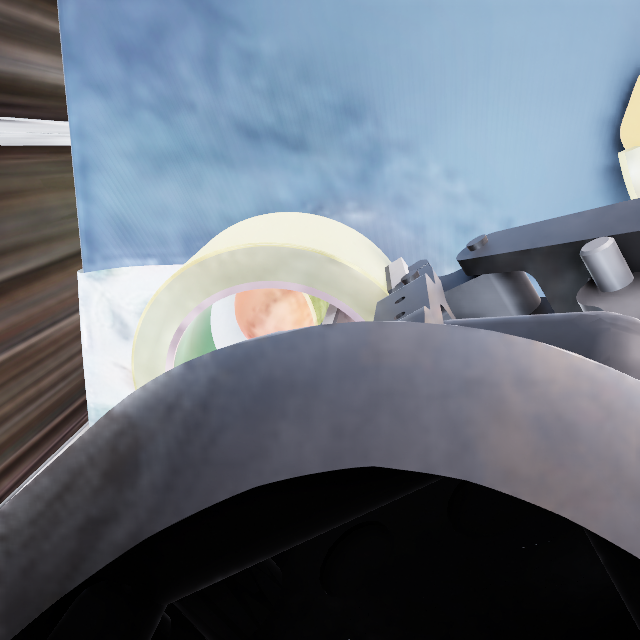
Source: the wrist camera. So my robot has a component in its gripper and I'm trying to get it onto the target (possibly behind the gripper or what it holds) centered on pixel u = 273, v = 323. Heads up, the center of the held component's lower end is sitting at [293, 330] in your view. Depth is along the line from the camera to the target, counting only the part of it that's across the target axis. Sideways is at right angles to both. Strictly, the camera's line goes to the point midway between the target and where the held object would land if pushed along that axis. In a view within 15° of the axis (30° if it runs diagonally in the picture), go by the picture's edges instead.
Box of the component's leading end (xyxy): [177, 211, 412, 425]
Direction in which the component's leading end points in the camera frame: [0.06, -0.41, 0.91]
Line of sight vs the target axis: 24 degrees
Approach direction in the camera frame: [0.11, -0.35, 0.93]
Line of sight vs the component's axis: 26 degrees
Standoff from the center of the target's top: 7.4 mm
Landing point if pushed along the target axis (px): [296, 324]

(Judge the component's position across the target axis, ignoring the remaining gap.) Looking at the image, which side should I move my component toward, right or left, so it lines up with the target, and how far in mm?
Left, 9.4 mm

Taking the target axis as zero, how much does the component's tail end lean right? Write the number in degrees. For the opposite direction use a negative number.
+4

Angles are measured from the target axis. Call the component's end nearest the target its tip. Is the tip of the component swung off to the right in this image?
No.

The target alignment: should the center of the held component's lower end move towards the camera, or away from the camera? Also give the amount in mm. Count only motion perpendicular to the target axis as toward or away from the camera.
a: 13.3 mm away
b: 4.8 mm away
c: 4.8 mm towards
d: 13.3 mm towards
b

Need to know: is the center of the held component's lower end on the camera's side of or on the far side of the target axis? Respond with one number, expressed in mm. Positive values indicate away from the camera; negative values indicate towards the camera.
-4.8

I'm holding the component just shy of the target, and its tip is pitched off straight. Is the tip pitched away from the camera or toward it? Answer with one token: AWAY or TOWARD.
TOWARD

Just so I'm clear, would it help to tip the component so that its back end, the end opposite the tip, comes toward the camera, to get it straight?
Yes
